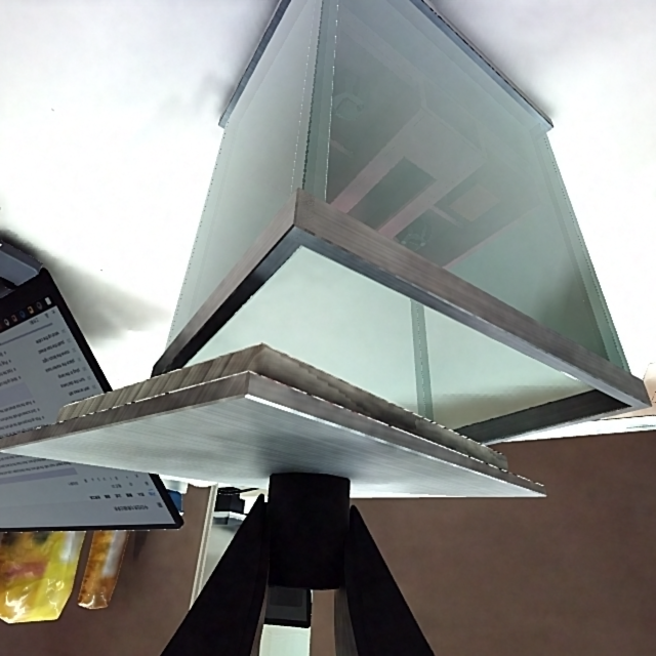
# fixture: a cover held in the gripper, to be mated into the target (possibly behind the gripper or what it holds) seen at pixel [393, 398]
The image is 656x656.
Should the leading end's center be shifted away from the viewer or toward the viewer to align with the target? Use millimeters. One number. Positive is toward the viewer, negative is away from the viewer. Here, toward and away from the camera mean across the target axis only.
-2.4
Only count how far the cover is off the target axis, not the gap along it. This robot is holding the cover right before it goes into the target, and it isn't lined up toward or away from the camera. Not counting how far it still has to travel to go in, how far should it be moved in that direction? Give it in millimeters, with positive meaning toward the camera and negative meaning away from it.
-2.4 mm
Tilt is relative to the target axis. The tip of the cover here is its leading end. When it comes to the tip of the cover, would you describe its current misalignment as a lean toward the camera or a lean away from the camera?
Toward
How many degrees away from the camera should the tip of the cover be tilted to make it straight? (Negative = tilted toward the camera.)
4.8°
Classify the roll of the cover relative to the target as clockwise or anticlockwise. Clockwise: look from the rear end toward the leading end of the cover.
clockwise
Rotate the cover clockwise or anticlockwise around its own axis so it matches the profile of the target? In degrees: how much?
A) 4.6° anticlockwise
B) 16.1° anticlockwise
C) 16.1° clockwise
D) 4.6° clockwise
B
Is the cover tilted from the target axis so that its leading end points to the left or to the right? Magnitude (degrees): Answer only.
0.6° right
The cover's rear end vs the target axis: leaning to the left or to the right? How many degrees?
0.6° left
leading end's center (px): (312,432)
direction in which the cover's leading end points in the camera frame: [0.05, -0.90, 0.43]
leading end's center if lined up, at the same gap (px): (395,437)
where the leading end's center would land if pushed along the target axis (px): (314,393)
